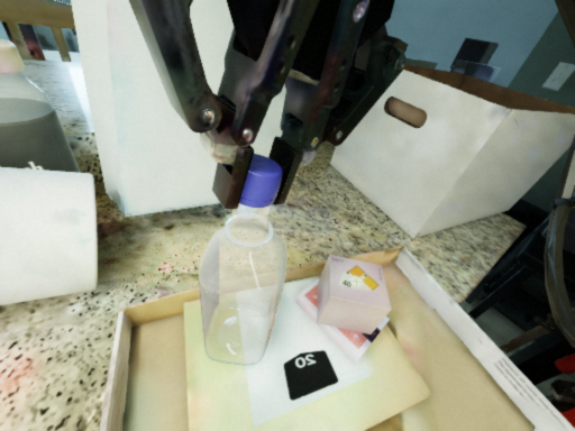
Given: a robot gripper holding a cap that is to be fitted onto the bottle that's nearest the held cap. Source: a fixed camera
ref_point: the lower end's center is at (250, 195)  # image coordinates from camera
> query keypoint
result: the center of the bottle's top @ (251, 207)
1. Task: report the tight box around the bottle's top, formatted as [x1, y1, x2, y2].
[233, 196, 269, 219]
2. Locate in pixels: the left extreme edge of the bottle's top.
(232, 205)
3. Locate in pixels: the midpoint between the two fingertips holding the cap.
(249, 199)
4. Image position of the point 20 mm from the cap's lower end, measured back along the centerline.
(258, 165)
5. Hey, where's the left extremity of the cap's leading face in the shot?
(226, 189)
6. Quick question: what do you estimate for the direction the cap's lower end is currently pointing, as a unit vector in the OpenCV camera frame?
[-0.30, 0.81, 0.51]
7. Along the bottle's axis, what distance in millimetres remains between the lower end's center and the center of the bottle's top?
8.4 mm
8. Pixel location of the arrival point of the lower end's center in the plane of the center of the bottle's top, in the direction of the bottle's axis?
(249, 205)
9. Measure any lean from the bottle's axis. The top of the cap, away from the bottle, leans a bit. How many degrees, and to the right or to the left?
8° to the right
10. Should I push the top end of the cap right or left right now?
Left
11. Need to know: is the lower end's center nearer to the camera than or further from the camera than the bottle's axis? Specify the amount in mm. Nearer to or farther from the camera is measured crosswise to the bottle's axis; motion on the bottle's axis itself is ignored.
Further, 1.2 mm
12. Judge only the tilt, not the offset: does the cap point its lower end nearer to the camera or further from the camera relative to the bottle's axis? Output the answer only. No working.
Nearer
